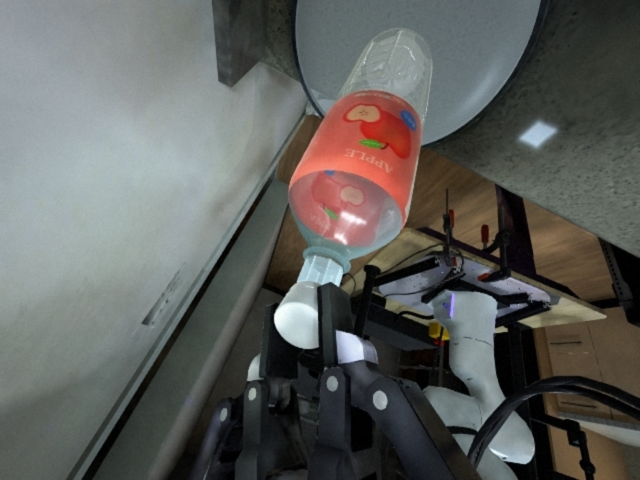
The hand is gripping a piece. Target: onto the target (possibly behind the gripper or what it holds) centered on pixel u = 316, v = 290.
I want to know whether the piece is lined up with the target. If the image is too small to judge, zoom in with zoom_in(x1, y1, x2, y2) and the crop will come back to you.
zoom_in(270, 270, 370, 370)
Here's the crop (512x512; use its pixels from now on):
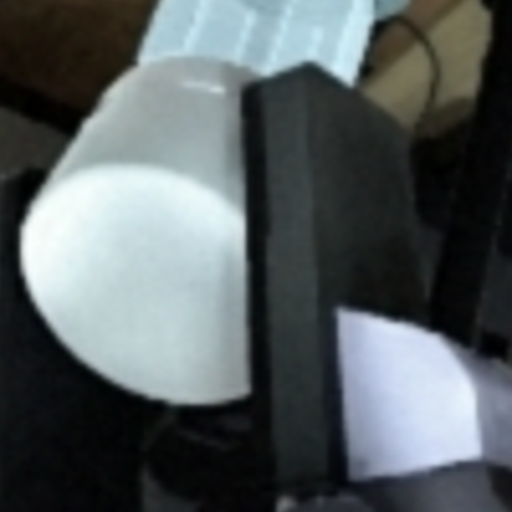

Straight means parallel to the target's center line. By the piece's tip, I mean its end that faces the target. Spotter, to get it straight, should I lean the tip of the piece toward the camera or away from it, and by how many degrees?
Toward the camera, 32°

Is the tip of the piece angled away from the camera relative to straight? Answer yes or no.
yes

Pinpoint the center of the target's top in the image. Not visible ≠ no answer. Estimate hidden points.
(237, 102)

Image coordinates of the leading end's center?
(215, 171)

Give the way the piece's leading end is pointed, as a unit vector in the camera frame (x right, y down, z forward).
[0.30, -0.38, 0.87]

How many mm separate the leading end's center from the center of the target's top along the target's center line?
9 mm

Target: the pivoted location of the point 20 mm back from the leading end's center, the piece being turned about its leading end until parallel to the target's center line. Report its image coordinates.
(154, 348)

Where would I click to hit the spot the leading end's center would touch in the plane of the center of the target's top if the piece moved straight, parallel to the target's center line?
(239, 102)
